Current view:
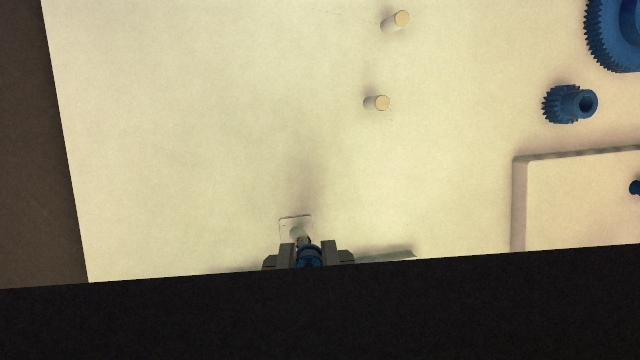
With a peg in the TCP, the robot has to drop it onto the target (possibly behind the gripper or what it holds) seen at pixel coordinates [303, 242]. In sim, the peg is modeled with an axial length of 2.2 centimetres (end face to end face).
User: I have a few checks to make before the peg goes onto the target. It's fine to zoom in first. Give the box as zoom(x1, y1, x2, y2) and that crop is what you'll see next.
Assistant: zoom(270, 210, 370, 310)
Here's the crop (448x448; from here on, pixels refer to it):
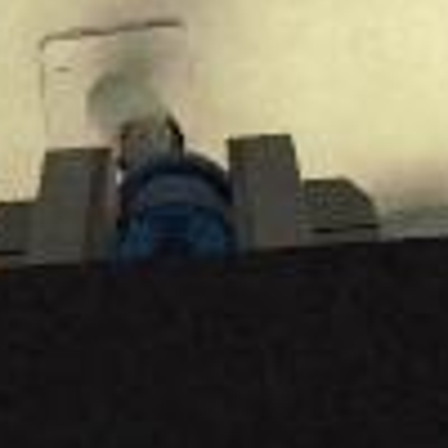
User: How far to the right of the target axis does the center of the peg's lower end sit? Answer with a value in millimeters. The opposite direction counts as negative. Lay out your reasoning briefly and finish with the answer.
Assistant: Leading end at [176, 209], target at [149, 146]
Gap along the axis ≈ 3.1 mm
Pushed straight on, it lands at [170, 199]
Its miss has a component of 21.2 px to the right
Scale that way ≈ 9.08 px/mm
Offset = 21.2 / 9.08 = 2.3 mm
=> +2.3
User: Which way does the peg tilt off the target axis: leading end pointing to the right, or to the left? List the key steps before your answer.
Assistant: Leading end at [176, 209]
10 mm back along its center line: [176, 246]
If it were straight, that would be at [198, 243]
The difference has a component of 21.6 px to the left
At about 9.63 px/mm, that's 21.6 / 9.63 = 2.2 mm
Its tail end leans asin(2.2 / 10) = 13° that way, so its leading end points to the right
=> right
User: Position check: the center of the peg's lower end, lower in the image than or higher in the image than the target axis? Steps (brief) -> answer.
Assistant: Leading end at [176, 209], target at [149, 146]
Gap along the axis ≈ 3.1 mm
Pushed straight on, it lands at [170, 199]
Its miss has a component of 55.0 px toward the bottom of the picture
Scale that way ≈ 8.85 px/mm
Offset = 55.0 / 8.85 = 6.2 mm
=> lower
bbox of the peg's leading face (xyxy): [111, 148, 242, 270]
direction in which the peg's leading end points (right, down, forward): [-0.02, -0.19, 0.98]
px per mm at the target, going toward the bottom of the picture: 8.9
